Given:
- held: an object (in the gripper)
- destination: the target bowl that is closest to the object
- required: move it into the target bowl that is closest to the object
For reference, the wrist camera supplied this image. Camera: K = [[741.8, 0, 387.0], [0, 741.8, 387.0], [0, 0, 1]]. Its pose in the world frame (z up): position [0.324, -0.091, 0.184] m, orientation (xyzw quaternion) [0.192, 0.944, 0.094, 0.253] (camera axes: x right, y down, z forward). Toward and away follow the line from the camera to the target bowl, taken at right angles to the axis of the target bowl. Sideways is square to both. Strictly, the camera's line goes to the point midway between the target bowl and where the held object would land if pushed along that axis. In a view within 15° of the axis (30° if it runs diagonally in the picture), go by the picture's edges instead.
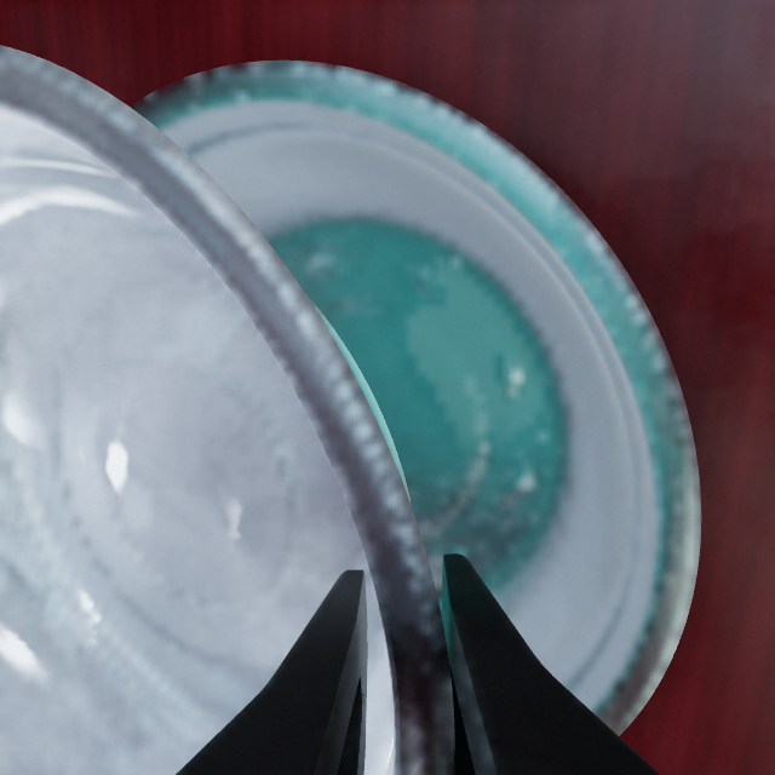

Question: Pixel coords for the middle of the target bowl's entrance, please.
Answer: (280, 481)
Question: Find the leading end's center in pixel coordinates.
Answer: (190, 481)
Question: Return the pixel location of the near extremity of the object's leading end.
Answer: (340, 382)
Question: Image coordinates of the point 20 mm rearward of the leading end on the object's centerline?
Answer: (123, 515)
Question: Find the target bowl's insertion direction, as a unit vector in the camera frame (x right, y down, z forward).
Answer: [0.44, -0.27, 0.85]
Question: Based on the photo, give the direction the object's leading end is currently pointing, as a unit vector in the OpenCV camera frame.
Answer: [0.49, -0.25, 0.83]
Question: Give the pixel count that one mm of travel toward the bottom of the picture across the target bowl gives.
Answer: 4.1
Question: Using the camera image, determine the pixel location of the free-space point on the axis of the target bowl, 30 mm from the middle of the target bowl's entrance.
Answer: (198, 537)
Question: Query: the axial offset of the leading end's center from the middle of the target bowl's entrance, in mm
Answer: 13
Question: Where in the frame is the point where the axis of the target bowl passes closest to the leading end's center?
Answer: (246, 504)
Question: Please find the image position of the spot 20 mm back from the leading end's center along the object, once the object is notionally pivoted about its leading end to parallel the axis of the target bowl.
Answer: (127, 518)
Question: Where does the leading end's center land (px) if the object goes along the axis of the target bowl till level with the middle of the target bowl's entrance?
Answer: (226, 461)
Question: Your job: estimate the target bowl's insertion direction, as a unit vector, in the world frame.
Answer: [0.00, 0.00, -1.00]
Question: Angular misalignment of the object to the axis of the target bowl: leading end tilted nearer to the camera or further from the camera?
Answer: nearer
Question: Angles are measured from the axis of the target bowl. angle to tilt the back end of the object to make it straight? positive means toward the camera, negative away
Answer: +2°
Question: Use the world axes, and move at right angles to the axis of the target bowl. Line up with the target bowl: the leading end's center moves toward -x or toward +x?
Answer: -x
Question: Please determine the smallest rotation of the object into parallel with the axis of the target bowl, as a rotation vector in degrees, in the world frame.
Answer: [-2, -3, 0]
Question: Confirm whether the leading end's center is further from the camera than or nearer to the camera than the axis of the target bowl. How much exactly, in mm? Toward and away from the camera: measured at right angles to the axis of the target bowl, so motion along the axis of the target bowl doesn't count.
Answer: 11 mm further
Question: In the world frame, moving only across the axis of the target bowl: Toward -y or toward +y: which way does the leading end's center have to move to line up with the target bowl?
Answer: +y
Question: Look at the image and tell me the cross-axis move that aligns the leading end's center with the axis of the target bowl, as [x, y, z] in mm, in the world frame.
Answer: [-13.0, 9.3, 0.0]
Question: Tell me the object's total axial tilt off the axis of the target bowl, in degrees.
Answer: 4
